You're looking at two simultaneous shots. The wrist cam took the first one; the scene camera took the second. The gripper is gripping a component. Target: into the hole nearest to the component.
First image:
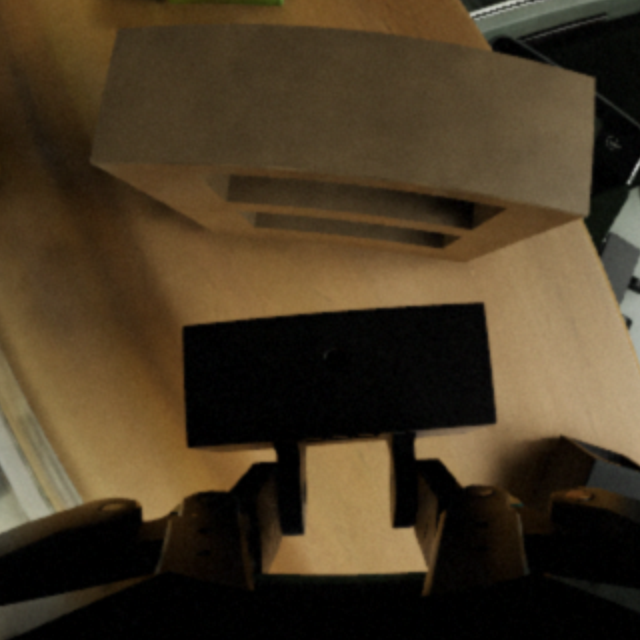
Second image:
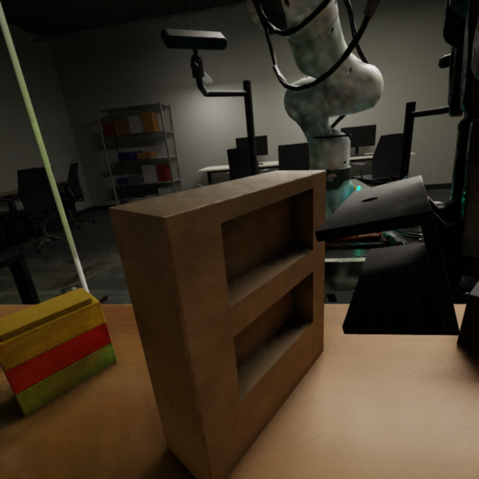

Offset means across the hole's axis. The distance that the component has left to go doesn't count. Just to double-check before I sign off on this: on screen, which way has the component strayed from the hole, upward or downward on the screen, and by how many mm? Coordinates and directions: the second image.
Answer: Upward, 2.5 mm
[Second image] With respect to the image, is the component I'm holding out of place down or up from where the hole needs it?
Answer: up
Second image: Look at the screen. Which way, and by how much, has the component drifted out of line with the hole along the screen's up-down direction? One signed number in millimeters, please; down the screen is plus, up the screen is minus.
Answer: -2.5 mm
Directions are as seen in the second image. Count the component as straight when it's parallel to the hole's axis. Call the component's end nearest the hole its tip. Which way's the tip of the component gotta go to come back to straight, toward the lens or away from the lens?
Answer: Away
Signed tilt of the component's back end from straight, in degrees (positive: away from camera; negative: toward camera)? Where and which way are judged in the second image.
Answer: +4.0°
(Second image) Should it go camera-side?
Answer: No.
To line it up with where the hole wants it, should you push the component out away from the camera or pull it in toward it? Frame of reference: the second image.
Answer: Push out
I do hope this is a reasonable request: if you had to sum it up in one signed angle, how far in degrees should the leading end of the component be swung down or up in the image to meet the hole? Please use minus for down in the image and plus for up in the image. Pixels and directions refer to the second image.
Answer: +19.6°
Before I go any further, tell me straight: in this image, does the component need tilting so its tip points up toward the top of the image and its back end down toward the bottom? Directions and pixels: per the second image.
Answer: Yes
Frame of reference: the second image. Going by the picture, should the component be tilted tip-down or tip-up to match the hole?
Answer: tip-up
